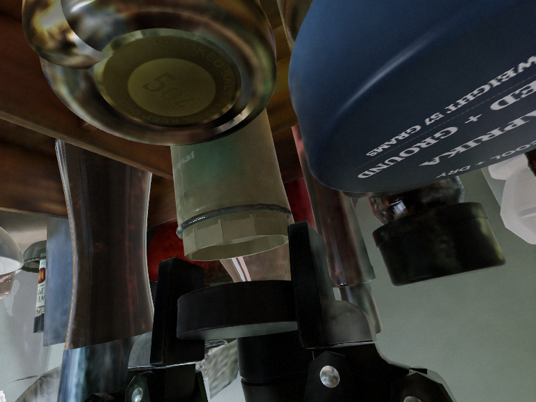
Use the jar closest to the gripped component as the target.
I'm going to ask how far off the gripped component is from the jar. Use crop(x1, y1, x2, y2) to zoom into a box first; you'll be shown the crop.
crop(110, 160, 340, 390)
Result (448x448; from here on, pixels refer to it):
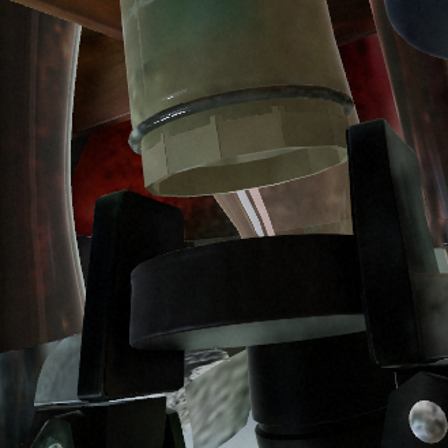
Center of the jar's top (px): (252, 174)
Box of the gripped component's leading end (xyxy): [131, 233, 397, 289]
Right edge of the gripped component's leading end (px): (396, 254)
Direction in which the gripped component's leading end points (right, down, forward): [-0.10, -0.88, 0.47]
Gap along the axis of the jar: 19.1 mm
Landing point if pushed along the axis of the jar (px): (251, 168)
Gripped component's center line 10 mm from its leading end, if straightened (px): (276, 321)

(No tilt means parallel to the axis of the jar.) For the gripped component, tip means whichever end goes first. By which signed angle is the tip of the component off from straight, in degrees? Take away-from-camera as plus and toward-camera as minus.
+9°

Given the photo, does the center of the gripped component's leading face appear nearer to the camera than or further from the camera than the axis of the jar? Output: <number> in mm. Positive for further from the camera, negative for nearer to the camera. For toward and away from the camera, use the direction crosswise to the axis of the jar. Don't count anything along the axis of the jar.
-6.2

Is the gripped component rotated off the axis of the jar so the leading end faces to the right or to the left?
Right

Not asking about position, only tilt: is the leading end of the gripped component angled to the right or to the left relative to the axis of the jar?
Right
